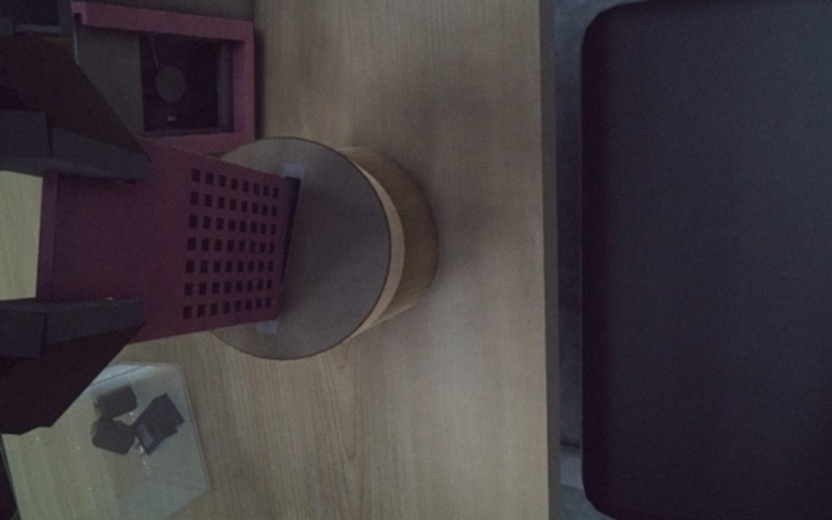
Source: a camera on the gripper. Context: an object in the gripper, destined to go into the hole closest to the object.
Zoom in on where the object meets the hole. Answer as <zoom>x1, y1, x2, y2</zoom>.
<zoom>0, 0, 390, 390</zoom>
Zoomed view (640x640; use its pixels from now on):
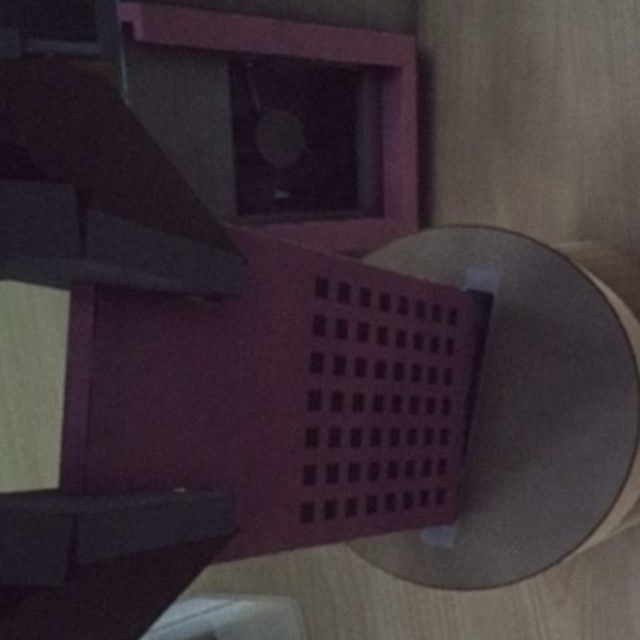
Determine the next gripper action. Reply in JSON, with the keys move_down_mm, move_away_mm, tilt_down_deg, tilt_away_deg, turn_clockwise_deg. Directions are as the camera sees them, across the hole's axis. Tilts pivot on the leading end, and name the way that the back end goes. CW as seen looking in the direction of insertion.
{"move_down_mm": 0.1, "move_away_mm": 0.1, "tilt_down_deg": 0, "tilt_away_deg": -10, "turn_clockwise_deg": 6}
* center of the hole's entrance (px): [460, 407]
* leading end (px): [459, 407]
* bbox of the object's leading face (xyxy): [444, 295, 474, 519]
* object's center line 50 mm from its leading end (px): [335, 401]
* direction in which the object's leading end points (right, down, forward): [0.28, 0.01, 0.96]
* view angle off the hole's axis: 18.9 degrees
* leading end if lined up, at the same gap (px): [459, 407]
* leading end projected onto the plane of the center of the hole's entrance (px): [460, 407]
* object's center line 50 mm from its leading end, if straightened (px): [374, 401]
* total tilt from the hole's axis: 9.6 degrees
